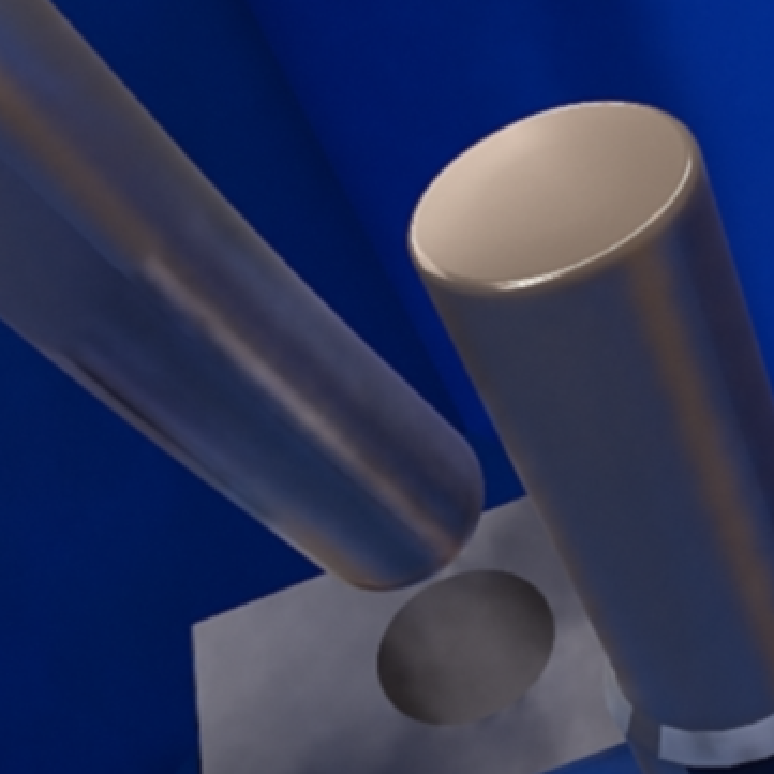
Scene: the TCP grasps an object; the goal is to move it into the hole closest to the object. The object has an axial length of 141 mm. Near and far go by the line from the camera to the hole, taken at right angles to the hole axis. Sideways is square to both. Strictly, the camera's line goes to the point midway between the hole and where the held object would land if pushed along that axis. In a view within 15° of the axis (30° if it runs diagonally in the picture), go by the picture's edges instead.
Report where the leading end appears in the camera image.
[406, 514]
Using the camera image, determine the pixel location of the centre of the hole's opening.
[465, 644]
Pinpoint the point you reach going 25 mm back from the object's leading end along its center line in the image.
[268, 386]
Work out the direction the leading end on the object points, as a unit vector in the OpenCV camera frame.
[0.42, 0.56, 0.72]
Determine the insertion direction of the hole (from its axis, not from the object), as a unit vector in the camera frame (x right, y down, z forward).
[0.30, 0.70, 0.65]
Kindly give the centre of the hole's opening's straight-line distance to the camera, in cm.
17.2 cm
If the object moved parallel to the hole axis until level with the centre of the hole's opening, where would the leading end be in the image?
[484, 647]
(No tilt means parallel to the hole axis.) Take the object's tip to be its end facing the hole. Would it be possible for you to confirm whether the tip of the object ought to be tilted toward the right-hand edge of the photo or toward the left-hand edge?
It ought to be tilted toward the left-hand edge.
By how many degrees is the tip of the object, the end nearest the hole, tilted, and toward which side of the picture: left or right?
11° to the right
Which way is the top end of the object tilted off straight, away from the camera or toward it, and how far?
Toward the camera, 4 degrees
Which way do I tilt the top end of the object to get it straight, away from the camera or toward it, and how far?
Away from the camera, 4 degrees
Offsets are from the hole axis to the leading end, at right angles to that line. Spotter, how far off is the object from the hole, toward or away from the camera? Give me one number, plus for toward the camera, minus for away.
+1.7 mm
